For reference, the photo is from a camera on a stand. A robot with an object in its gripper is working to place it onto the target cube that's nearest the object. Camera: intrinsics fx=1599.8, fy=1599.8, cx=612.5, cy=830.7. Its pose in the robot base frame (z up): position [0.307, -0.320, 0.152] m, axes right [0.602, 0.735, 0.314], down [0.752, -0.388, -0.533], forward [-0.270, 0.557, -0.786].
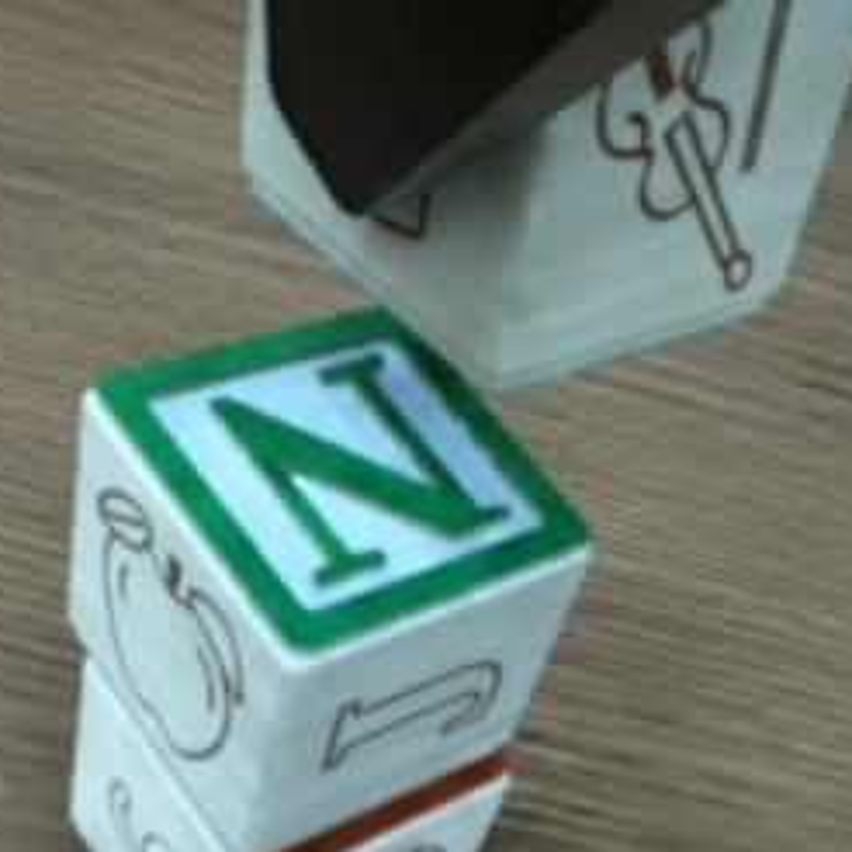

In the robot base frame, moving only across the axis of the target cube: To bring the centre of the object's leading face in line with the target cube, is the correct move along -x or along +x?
+x

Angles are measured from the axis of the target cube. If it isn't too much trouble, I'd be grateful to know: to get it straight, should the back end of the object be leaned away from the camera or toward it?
Toward

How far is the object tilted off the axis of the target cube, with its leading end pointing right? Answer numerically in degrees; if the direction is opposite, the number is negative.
+6

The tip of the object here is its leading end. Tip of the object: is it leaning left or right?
Right.

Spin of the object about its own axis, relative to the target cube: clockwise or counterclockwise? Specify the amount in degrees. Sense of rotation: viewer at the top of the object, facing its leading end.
2° counterclockwise

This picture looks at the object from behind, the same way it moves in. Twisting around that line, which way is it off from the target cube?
Counterclockwise.

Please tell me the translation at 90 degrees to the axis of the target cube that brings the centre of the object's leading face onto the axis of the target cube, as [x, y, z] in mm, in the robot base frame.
[2.5, -13.1, 0.0]

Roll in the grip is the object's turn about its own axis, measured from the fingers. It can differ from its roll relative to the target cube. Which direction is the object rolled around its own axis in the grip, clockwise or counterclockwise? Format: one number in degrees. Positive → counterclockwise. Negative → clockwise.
-1

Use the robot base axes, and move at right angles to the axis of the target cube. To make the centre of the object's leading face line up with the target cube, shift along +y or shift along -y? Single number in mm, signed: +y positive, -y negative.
-13

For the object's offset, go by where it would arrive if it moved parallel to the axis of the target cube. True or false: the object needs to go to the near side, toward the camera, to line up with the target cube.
True

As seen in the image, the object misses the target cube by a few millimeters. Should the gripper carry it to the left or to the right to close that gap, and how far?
To the left, 7 mm

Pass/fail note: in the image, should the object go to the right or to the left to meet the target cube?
To the left
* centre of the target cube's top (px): (351, 460)
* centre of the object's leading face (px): (513, 248)
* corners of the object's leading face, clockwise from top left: (238, 184), (531, 127), (774, 310), (489, 401)
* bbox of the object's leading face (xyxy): [238, 127, 774, 401]
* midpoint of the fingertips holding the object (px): (501, 133)
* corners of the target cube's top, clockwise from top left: (85, 377), (396, 299), (599, 537), (296, 654)
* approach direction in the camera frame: [-0.31, 0.53, 0.79]
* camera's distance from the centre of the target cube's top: 12.9 cm
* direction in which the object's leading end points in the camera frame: [-0.23, 0.65, 0.73]
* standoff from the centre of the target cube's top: 15 mm
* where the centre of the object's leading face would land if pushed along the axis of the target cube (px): (464, 397)
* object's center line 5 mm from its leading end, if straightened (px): (531, 192)
